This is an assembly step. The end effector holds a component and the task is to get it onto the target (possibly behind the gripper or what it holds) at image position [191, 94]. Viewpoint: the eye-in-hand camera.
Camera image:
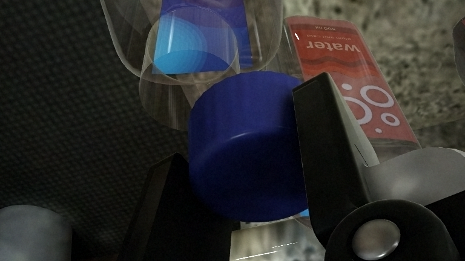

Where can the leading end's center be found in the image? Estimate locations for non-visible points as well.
(255, 126)
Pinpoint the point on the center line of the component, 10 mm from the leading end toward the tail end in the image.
(260, 158)
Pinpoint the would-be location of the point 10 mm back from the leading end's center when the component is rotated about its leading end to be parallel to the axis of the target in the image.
(260, 157)
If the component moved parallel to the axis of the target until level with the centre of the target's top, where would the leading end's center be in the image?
(251, 92)
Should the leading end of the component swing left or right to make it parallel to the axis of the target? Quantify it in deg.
0.8° right
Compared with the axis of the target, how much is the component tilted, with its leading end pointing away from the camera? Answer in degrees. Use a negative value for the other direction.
-0.4
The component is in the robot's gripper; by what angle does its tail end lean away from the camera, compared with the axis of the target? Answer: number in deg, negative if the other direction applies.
0.4
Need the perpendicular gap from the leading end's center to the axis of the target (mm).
15.0
